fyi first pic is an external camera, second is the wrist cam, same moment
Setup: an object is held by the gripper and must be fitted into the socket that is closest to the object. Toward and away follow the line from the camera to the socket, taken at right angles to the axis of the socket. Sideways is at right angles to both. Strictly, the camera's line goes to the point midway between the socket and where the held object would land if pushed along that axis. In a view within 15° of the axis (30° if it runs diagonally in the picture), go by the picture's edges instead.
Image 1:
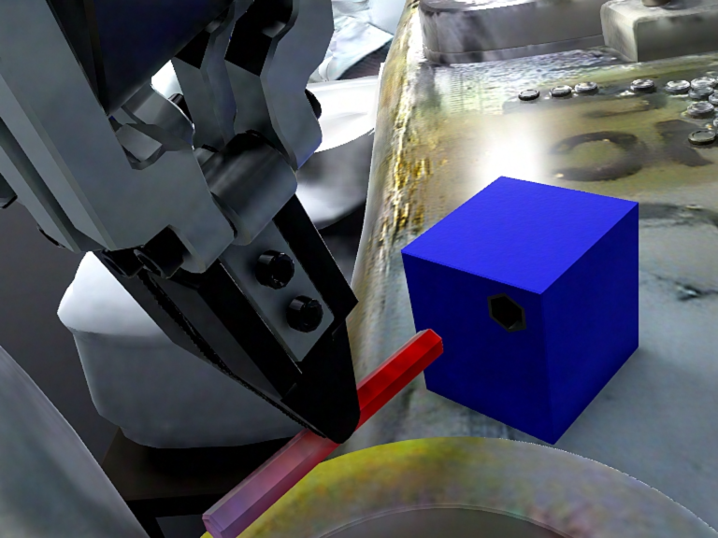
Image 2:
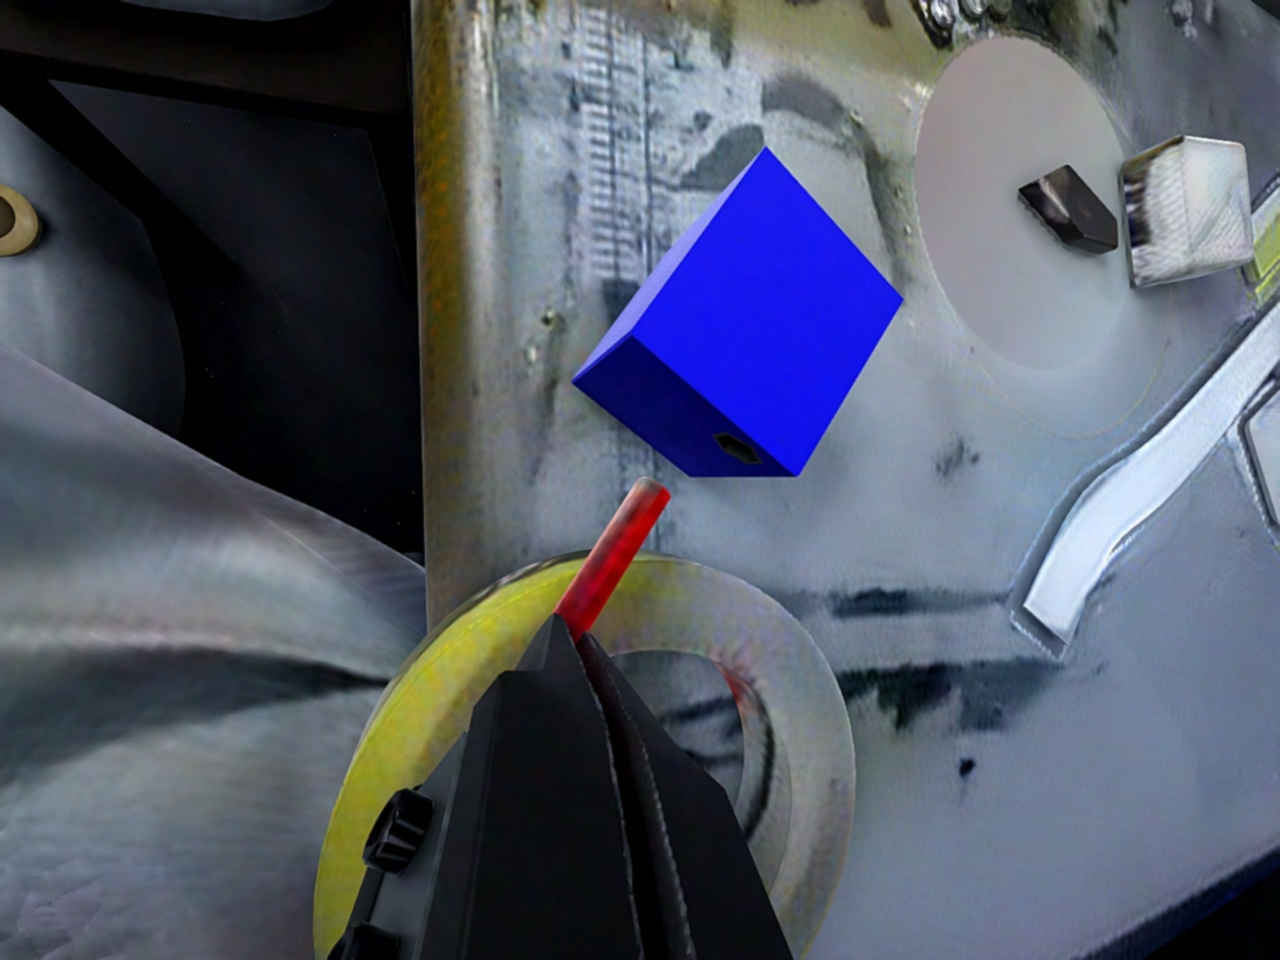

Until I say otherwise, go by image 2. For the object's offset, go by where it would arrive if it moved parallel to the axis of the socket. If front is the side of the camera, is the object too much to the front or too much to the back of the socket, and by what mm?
Too much to the front, 2.5 mm.

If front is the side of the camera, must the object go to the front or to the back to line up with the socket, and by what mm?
To the back, 2.5 mm.

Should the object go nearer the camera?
No

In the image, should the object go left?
No

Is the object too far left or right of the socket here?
left
